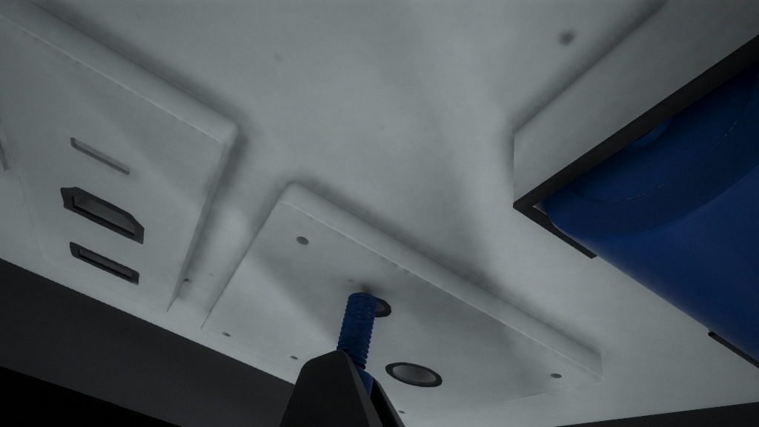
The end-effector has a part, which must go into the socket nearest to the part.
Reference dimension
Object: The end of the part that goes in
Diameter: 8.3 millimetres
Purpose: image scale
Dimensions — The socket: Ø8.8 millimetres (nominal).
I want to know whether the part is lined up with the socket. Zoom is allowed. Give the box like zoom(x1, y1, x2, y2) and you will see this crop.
zoom(290, 200, 450, 360)
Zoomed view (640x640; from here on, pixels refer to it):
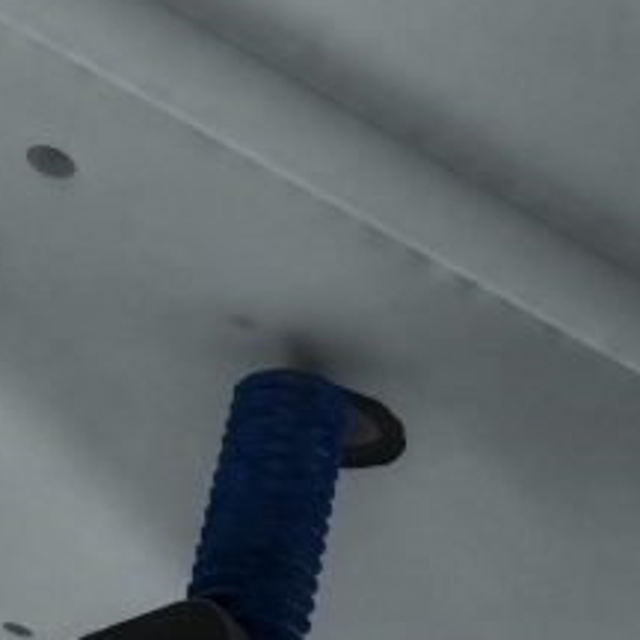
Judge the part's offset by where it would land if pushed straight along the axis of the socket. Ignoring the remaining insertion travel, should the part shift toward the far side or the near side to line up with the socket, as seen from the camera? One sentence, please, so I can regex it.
It should shift toward the far side.
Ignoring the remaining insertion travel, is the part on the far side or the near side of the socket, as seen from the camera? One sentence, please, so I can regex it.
It is on the near side.
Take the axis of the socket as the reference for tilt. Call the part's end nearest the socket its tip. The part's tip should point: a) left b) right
b
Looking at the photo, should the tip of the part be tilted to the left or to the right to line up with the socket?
To the right.
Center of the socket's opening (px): (324, 425)
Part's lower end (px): (293, 396)
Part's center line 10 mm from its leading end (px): (262, 531)
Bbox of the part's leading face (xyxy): [235, 365, 351, 425]
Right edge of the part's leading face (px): (351, 409)
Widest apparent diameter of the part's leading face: 119 px
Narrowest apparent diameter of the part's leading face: 56 px
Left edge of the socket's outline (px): (267, 409)
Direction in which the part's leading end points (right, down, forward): [0.17, -0.75, 0.64]
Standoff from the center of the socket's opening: 3.4 mm
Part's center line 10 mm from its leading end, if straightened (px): (253, 528)
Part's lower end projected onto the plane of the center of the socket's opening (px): (305, 354)
